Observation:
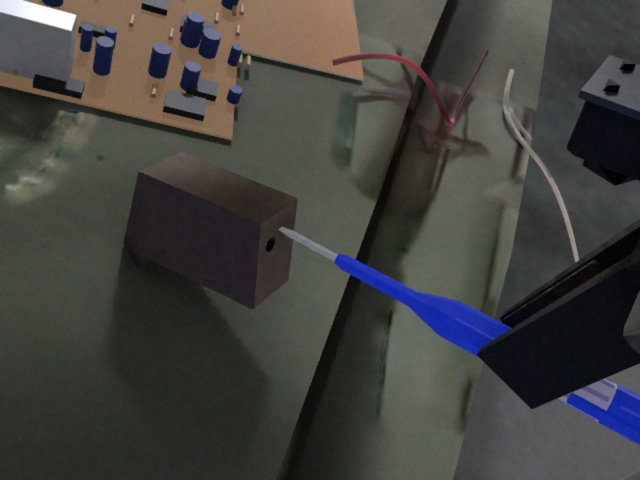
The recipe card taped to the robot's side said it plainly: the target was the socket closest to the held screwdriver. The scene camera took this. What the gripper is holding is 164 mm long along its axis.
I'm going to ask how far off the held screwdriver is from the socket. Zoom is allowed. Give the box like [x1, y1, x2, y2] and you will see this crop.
[230, 180, 330, 280]
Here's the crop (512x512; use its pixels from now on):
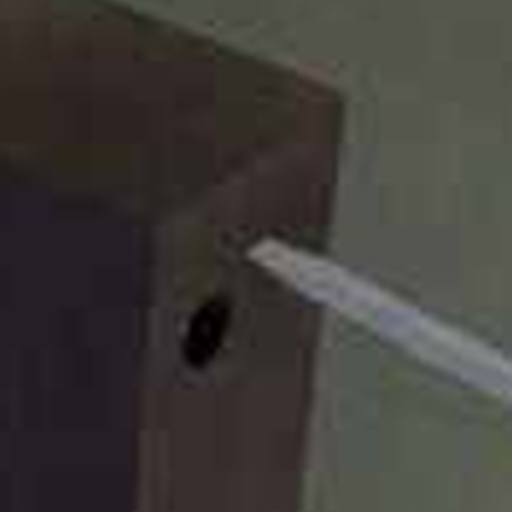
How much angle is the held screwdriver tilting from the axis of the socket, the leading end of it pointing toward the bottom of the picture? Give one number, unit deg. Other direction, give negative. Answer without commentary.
-5
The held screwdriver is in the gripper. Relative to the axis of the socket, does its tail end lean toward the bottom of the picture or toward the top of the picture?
down
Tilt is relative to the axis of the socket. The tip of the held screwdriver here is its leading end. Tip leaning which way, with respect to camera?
Toward the camera.
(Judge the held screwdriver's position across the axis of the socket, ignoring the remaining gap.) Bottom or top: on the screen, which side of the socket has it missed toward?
top
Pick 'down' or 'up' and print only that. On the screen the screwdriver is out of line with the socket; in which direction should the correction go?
down
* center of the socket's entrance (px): [207, 332]
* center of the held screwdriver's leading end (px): [256, 246]
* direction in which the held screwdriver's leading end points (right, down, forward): [-0.84, -0.44, 0.32]
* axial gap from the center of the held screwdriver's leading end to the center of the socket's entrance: 0.4 mm
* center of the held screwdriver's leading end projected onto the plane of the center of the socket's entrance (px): [252, 244]
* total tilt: 6 degrees
